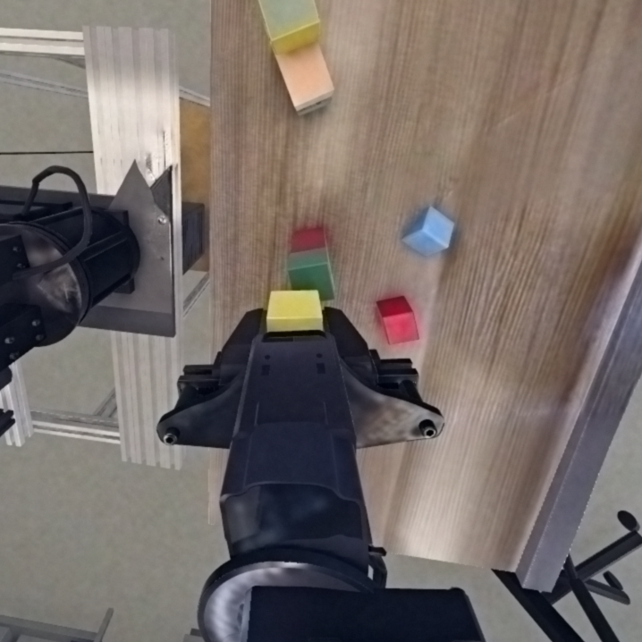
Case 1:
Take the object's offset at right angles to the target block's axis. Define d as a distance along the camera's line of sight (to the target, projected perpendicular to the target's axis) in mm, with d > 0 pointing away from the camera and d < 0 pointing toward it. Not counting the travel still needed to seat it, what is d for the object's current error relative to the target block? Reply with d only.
6.7

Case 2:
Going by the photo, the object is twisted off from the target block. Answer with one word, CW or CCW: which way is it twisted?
CW

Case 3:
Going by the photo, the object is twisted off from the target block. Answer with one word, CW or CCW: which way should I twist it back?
CCW

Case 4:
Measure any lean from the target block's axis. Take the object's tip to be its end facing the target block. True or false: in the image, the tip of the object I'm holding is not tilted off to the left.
False

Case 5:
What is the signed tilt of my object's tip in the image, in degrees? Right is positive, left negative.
-4°

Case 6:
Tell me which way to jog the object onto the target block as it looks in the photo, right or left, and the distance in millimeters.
Right, 9.5 millimeters

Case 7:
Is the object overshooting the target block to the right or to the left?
left
